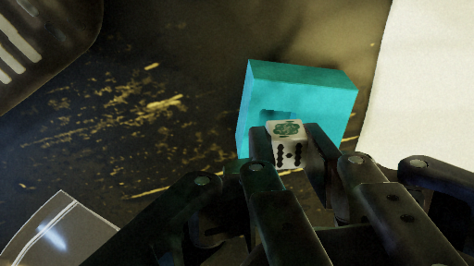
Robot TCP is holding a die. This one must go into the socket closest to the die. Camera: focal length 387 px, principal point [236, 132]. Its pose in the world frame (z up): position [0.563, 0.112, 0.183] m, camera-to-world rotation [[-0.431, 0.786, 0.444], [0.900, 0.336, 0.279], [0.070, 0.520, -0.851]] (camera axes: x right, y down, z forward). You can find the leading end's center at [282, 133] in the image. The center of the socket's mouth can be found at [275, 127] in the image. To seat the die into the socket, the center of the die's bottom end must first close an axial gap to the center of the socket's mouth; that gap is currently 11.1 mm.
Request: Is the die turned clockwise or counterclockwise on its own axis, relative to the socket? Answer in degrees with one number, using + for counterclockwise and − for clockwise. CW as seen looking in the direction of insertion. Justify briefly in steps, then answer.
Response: Across its leading end, its midline runs from [264, 134] to [300, 132]
Matched to the socket, that would run from [265, 132] to [299, 134]
So it's rolled about 9° counterclockwise
So: 9
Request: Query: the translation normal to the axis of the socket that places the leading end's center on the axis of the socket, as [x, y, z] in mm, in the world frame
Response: [3.5, 0.2, 0.0]
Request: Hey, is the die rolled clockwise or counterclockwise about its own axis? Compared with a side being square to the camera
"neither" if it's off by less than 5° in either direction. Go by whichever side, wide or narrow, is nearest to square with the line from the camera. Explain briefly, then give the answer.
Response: Across its leading end, its midline runs from [264, 134] to [300, 132]
Square to the camera, that would run from [265, 138] to [299, 127]
So it's rolled about 18° clockwise
So: Clockwise
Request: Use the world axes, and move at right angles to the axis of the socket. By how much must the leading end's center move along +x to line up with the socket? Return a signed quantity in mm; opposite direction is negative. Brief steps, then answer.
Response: Move right ≈ -2.3 mm, along [-0.69, 0.72, 0.00]
Move to the far side ≈ 2.6 mm, along [0.72, 0.69, 0.00]
x: -2.3 × -0.69 + 2.6 × 0.72 = 3.5 mm
So: 3.5
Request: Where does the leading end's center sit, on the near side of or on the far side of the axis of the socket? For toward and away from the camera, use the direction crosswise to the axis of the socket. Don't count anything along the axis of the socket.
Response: Near side
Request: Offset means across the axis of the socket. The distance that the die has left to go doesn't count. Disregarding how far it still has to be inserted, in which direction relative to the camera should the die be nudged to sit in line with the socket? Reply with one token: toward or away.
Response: away
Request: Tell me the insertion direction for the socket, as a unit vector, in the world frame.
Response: [0.00, 0.00, -1.00]
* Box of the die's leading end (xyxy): [264, 117, 301, 148]
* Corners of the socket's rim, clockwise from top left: [260, 108], [297, 112], [289, 144], [253, 141]
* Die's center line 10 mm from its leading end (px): [286, 146]
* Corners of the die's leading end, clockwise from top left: [265, 119], [301, 117], [298, 146], [264, 148]
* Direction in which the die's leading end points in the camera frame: [-0.09, -0.56, 0.82]
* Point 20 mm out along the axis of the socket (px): [282, 150]
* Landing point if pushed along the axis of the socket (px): [278, 121]
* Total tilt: 3°
